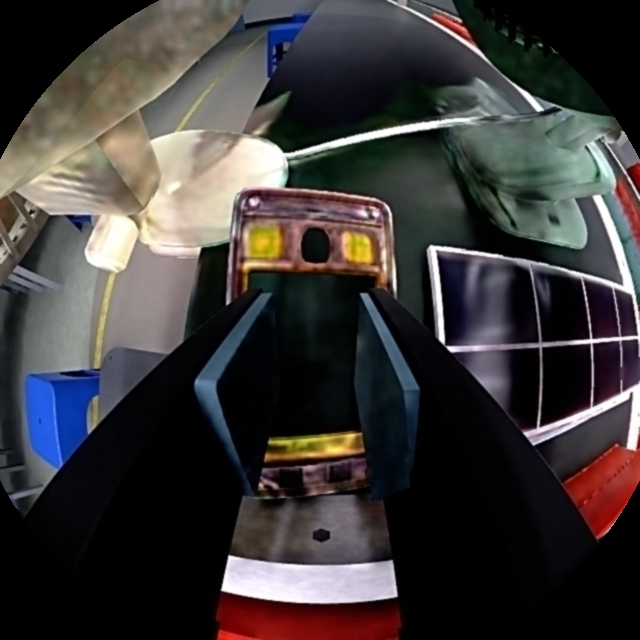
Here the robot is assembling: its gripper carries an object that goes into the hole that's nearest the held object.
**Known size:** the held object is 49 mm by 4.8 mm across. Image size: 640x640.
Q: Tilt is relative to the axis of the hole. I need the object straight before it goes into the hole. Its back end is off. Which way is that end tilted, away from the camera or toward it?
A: Away from the camera.
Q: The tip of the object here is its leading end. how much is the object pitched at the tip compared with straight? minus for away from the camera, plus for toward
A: +7°
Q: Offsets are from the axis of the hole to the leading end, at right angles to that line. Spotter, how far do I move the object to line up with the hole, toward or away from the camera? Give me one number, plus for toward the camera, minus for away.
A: -3.0 mm
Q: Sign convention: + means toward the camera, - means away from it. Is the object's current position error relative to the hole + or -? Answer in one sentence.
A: The error is +.
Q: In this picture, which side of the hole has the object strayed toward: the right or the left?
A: It has strayed toward the left.
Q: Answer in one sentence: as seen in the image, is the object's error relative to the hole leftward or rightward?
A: Its error is leftward.
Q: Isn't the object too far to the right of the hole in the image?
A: No
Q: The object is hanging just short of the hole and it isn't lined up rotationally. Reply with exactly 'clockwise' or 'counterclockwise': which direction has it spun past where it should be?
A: counterclockwise
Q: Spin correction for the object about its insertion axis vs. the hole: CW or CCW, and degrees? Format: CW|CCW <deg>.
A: CW 13
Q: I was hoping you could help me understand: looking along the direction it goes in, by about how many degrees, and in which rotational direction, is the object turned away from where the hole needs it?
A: 13° counterclockwise
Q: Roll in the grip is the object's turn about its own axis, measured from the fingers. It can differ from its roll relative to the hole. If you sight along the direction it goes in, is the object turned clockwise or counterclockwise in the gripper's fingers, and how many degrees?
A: Counterclockwise, 13 degrees
